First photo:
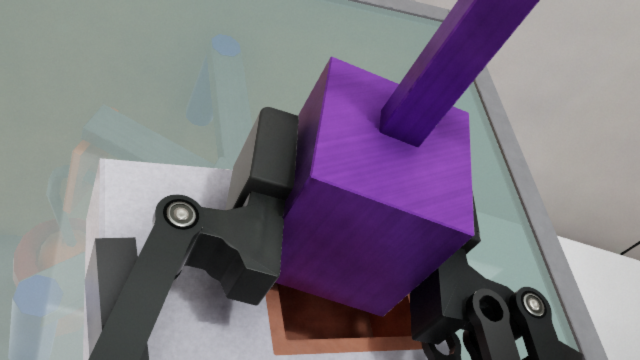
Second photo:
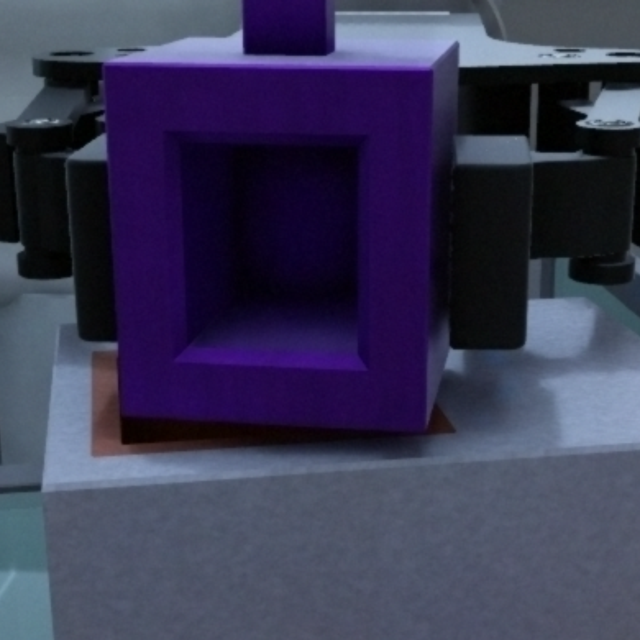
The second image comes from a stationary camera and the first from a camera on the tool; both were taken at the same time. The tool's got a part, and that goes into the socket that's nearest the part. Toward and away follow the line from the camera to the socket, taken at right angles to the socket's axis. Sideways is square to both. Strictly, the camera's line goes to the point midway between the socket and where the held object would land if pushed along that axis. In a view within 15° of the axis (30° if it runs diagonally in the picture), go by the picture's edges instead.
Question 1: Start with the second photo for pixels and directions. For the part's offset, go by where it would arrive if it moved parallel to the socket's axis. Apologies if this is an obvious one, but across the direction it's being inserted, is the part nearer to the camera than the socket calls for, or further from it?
nearer
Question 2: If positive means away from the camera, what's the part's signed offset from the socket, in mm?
-6.1 mm
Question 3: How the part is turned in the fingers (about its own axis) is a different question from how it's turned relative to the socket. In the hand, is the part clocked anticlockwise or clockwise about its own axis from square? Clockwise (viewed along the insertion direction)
Clockwise
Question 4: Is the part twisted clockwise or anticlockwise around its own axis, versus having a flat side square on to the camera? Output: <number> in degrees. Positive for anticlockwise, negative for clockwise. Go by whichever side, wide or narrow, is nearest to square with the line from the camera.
-11
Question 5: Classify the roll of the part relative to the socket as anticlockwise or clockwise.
Clockwise
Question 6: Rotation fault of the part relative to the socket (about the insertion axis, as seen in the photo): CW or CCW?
CW
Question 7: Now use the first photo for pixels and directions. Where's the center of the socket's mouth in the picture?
(341, 270)
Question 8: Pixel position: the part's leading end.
(325, 235)
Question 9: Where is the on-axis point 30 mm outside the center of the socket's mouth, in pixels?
(408, 195)
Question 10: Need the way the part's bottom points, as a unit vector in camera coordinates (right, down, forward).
[-0.38, 0.56, 0.73]
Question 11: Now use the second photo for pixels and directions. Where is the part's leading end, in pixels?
(299, 377)
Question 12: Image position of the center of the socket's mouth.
(257, 388)
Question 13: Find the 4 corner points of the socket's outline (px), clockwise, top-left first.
(116, 356), (367, 342), (422, 425), (121, 445)
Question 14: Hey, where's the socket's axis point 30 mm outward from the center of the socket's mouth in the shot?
(249, 115)
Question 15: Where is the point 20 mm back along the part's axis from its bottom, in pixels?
(297, 191)
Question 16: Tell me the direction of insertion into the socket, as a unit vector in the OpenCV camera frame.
[0.01, 0.95, 0.32]
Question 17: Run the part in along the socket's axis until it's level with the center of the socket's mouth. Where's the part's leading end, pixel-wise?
(300, 405)
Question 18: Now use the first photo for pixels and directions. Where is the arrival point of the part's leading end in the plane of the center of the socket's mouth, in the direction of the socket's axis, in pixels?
(319, 242)
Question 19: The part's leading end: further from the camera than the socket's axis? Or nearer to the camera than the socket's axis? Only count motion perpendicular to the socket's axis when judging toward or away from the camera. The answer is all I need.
Further
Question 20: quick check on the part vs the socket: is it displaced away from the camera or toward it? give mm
away from the camera, 1.9 mm
